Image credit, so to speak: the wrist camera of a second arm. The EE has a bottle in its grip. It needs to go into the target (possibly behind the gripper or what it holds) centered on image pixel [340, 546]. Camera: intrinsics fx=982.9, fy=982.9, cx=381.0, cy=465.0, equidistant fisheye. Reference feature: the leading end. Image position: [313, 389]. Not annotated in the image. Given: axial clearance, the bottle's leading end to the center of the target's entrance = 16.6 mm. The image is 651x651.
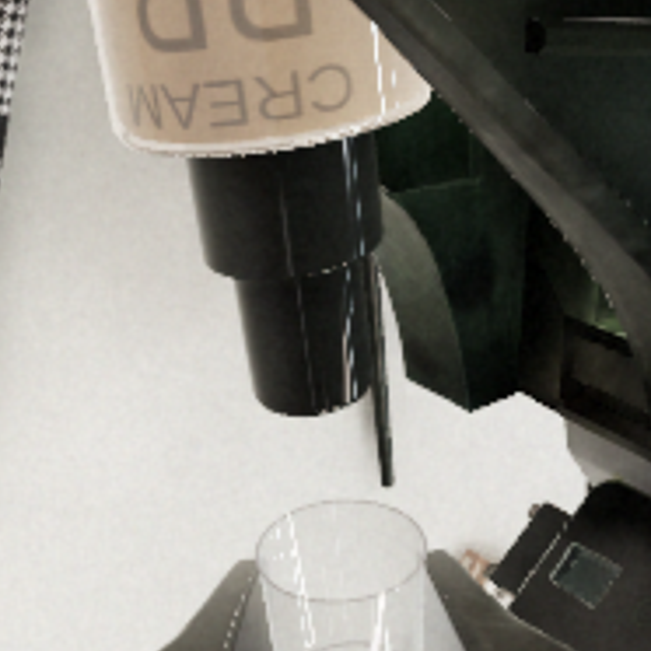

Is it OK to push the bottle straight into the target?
Not yet. Tilt the bottle's back end 3° right and 3° to the far side, pivoting on its leading end. Shift the bottle 1.8 mm right and 13.0 mm to the near side. Then slide it straight in.
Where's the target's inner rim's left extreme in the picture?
[258, 553]
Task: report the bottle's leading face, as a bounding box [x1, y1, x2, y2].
[253, 359, 374, 421]
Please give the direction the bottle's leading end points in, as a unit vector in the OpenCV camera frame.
[0.09, 0.82, 0.57]
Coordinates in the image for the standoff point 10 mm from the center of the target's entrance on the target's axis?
[335, 482]
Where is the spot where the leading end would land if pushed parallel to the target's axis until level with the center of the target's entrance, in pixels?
[322, 493]
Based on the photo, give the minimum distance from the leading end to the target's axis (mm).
13.1
